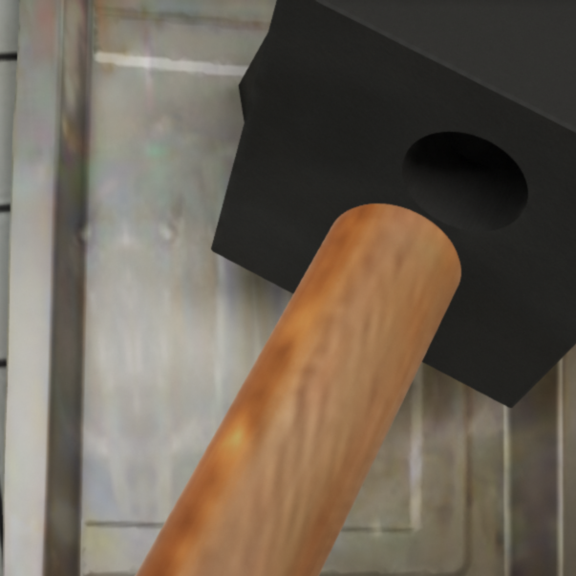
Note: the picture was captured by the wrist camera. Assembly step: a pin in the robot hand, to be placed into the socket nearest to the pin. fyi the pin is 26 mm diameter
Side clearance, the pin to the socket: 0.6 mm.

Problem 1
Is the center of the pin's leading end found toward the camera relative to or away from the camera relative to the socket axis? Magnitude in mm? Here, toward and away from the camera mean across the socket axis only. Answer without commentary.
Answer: 13 mm toward
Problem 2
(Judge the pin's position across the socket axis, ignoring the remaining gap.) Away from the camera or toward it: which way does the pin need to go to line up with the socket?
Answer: away
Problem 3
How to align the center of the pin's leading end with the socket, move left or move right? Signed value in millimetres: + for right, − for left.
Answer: 5
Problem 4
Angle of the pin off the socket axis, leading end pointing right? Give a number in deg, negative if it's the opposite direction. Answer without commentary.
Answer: -1
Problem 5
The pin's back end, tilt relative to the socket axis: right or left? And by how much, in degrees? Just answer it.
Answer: 1° right
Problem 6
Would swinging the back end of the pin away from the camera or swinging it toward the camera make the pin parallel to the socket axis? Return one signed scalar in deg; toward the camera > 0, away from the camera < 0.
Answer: -4
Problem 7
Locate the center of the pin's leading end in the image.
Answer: [395, 254]
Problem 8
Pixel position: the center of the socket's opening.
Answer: [463, 183]
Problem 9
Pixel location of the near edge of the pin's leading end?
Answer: [418, 209]
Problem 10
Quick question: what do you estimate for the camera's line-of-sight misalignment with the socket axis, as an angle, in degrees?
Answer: 48
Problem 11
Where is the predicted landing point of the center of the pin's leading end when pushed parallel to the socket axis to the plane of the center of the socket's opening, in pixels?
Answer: [461, 131]
